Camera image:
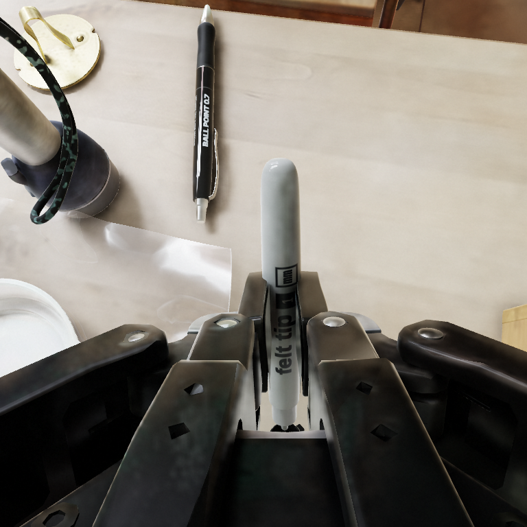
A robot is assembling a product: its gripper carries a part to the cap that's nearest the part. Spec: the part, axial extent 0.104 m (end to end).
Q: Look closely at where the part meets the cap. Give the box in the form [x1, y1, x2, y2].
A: [210, 380, 330, 500]
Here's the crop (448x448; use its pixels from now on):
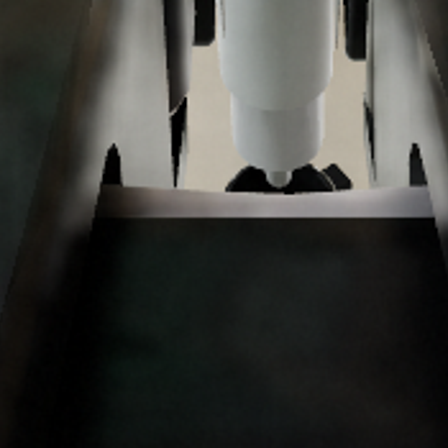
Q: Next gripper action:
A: It's lined up and straight, so slide it straight in.
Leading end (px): (278, 182)
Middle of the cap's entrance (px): (280, 202)
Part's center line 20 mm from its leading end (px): (276, 43)
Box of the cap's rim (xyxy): [229, 159, 333, 248]
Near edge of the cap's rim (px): (281, 249)
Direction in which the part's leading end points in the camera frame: [0.04, 0.87, 0.49]
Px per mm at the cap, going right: 9.6
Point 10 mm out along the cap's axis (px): (280, 136)
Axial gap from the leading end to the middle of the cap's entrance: 3.2 mm
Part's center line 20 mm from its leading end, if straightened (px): (277, 43)
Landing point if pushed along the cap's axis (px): (279, 202)
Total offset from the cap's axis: 0.2 mm
